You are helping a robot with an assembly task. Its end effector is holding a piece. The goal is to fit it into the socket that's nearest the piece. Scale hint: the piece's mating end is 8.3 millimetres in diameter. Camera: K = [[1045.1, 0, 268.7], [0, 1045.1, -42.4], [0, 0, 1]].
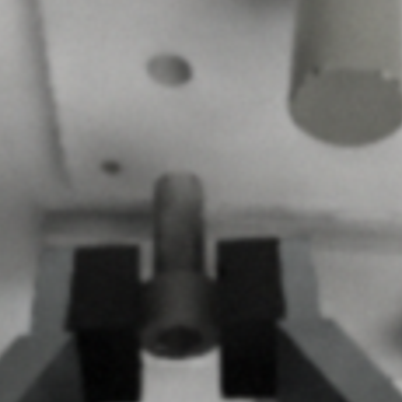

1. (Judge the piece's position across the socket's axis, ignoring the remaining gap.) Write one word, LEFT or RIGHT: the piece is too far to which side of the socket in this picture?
RIGHT
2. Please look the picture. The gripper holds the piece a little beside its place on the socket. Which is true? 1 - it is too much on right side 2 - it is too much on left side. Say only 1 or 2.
1
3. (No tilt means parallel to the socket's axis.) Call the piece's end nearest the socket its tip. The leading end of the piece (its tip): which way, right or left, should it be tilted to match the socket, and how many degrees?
Right, 8°
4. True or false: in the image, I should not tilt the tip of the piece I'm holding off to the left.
True
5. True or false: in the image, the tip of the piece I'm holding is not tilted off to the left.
False
